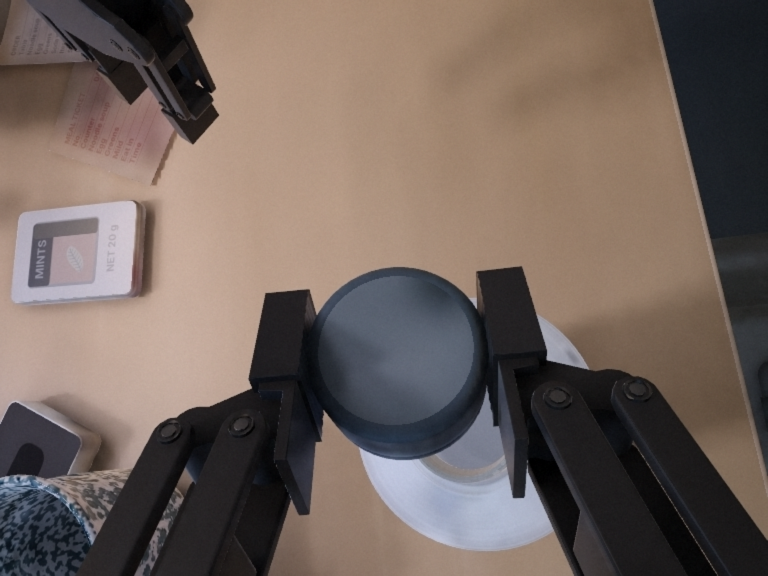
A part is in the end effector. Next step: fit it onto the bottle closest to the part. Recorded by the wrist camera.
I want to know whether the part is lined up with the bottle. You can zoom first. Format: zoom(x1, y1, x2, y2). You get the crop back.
zoom(240, 210, 560, 530)
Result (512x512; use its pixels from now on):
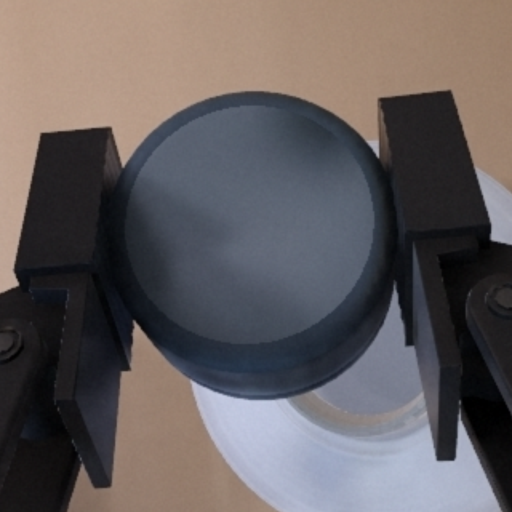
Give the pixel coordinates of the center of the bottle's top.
[355, 339]
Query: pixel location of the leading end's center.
[262, 266]
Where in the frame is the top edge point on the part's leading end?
[264, 146]
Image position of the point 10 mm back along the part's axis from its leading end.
[254, 241]
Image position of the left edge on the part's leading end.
[134, 264]
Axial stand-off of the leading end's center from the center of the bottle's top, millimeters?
Hard to tell from nearly end-on: probably 11 to 25 mm. A look from the side would settle it.
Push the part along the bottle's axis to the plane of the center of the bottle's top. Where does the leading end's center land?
[286, 273]
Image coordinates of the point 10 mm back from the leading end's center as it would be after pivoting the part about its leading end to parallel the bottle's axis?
[245, 262]
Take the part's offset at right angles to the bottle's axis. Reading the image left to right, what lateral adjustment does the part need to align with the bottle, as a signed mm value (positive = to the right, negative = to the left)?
+9.2 mm
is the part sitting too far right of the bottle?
no
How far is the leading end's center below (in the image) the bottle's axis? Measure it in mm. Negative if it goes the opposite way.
-8.7
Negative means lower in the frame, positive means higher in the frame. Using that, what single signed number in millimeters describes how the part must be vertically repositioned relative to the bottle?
-8.7 mm
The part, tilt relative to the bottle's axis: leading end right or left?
Left
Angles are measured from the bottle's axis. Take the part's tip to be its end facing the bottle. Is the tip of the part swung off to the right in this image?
No.
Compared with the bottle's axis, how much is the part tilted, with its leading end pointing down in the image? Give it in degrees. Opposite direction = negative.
13
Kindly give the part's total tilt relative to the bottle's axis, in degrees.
14
